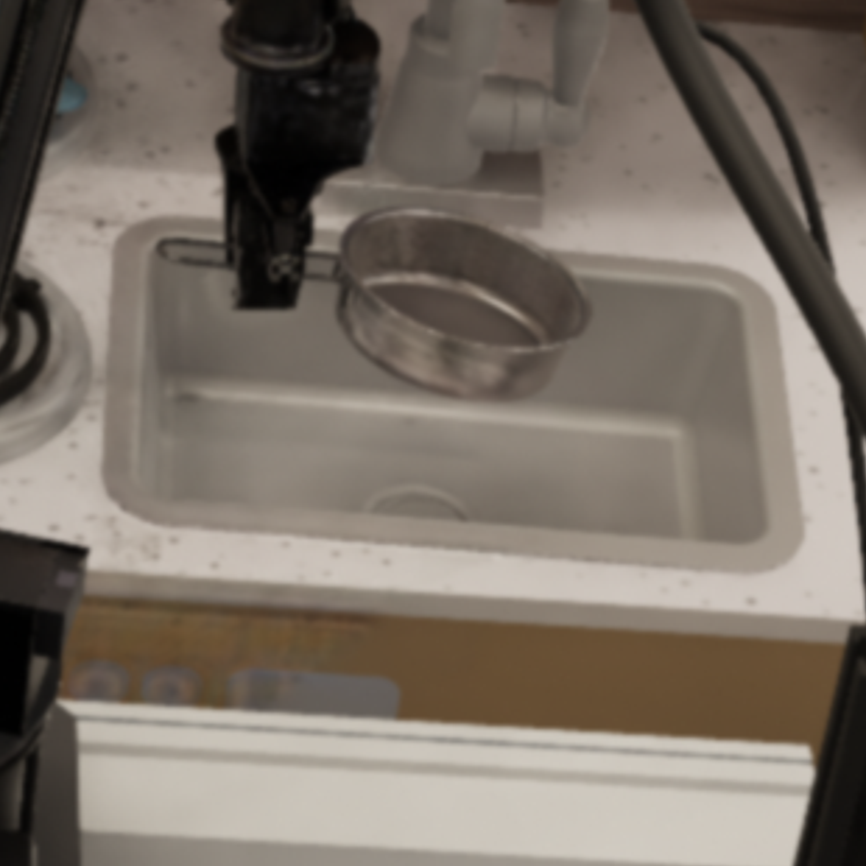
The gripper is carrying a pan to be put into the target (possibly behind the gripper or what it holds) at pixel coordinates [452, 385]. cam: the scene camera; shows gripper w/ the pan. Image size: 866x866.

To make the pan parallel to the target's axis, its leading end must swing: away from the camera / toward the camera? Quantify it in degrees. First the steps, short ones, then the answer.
If it were straight, the pan would be seen about 52° from end-on
It's seen about 61° from end-on
Its top leans 61 - 52 = 9° away from the camera, so its leading end points toward the camera
Answer: 9° away

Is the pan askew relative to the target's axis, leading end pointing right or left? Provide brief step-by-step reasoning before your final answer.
Leading end at (444, 342)
20 mm back along its center line: (459, 297)
If it were straight, that would be at (451, 300)
The difference has a component of 7.5 px right
At about 2.68 px/mm, that's 7.5 / 2.68 = 2.8 mm
Its top leans asin(2.8 / 20) = 8° that way, so its leading end points left
Answer: left

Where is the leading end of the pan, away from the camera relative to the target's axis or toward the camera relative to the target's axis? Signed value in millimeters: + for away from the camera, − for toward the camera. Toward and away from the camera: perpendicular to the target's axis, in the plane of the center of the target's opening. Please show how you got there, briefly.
Leading end at (444, 342), target at (452, 385)
Gap along the axis ≈ 25.1 mm
Pushed straight in, it lands at (435, 394)
Its miss has a component of 11.6 px toward the camera
Scale that way ≈ 1.63 px/mm
Offset = 11.6 / 1.63 = 7.1 mm
Answer: -7.1

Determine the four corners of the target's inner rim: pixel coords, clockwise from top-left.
(145, 231), (742, 284), (774, 546), (135, 494)

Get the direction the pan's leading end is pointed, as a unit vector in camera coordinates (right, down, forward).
[-0.29, 0.81, 0.51]

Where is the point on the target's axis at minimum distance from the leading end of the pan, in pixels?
(460, 333)
